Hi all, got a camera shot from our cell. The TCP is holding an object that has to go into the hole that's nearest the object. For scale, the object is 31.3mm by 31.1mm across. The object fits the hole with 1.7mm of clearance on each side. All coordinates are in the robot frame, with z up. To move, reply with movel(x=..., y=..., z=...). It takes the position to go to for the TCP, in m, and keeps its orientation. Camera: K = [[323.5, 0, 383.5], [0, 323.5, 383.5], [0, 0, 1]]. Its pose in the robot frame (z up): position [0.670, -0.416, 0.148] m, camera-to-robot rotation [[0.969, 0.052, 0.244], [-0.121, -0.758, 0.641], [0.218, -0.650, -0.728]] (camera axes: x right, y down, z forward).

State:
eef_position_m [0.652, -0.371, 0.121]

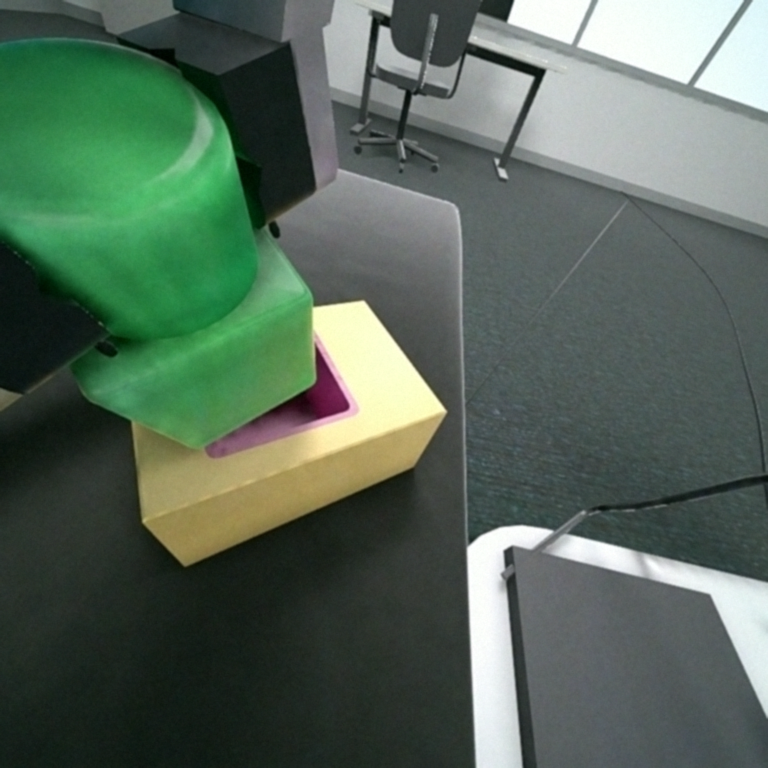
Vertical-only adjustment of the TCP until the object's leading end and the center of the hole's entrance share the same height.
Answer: movel(x=0.652, y=-0.371, z=0.112)
